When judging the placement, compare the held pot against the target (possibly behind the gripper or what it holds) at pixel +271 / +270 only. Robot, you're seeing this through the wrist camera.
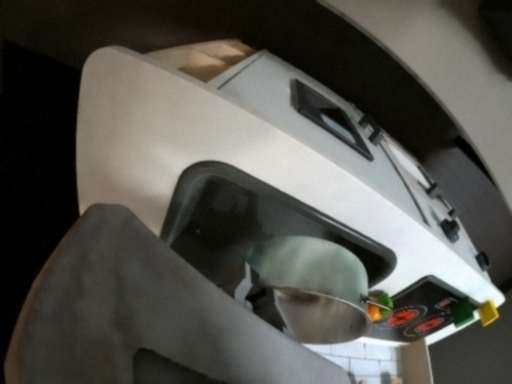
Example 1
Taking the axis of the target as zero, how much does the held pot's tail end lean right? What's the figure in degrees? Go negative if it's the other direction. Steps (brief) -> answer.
Leading end at [305, 270]
50 mm back along its center line: [294, 321]
If it were straight, that would be at [304, 321]
The difference has a component of 9.8 px left
At about 1.27 px/mm, that's 9.8 / 1.27 = 7.7 mm
Its tail end leans asin(7.7 / 50) = 9° that way, so its leading end points right
So: -9
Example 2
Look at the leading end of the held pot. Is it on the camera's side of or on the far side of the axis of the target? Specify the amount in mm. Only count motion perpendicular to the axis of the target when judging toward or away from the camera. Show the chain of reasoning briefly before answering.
Leading end at [305, 270], target at [271, 270]
Gap along the axis ≈ 18.7 mm
Pushed straight in, it lands at [305, 254]
Its miss has a component of 18.2 px towards the camera
Scale that way ≈ 0.58 px/mm
Offset = 18.2 / 0.58 = 31.4 mm
So: 31.4 mm to the camera's side
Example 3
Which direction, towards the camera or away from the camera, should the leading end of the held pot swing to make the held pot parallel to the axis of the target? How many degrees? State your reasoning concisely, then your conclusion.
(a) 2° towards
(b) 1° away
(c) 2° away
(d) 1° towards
If it were straight, the held pot would be seen about 56° from end-on
It's seen about 58° from end-on
Its tail end leans 58 - 56 = 2° away from the camera, so its leading end points towards the camera
So: c
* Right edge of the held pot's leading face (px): [357, 277]
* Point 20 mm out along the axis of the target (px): [269, 287]
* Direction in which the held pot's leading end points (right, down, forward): [0.28, -0.63, 0.73]
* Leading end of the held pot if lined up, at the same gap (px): [269, 285]
